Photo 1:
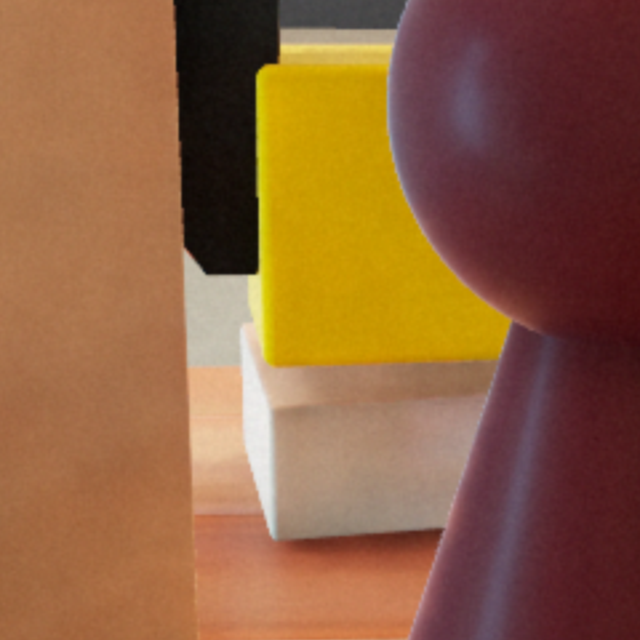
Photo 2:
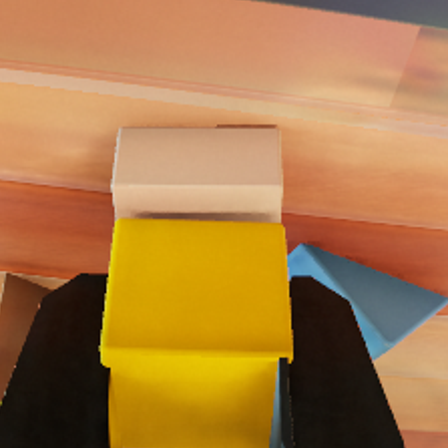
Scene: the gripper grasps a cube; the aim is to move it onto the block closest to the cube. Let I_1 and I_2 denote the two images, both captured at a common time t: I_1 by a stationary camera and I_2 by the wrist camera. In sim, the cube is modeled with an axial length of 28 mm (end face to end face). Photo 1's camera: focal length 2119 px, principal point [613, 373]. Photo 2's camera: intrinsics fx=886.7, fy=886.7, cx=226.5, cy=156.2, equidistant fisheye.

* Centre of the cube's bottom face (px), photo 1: [397, 335]
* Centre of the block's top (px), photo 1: [390, 354]
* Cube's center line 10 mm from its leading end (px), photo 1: [396, 237]
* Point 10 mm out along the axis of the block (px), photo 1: [389, 261]
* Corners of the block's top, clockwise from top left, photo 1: [238, 322], [497, 309], [556, 389], [266, 407]
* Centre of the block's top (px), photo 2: [198, 240]
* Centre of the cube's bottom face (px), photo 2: [198, 273]
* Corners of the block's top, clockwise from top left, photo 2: [109, 185], [284, 187], [276, 287], [124, 286]
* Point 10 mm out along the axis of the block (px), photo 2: [196, 287]
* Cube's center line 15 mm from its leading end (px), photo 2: [196, 341]
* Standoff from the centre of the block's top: 4 mm
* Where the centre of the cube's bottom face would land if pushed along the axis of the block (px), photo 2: [198, 257]
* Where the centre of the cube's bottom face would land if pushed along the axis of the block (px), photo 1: [397, 369]
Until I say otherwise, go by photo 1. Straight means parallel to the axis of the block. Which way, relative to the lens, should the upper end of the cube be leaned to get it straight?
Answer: Toward the lens
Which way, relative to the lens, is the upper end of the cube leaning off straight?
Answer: Away from the lens
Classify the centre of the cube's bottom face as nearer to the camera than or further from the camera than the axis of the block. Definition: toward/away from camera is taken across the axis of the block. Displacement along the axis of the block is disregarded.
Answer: Nearer
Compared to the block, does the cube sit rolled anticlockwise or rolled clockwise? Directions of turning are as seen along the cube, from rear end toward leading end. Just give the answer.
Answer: Clockwise
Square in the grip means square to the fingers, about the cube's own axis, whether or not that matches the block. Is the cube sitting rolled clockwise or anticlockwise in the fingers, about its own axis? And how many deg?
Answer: 2° clockwise
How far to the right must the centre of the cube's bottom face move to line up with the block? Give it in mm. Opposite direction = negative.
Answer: -1
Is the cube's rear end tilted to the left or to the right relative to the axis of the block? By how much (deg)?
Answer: 0°
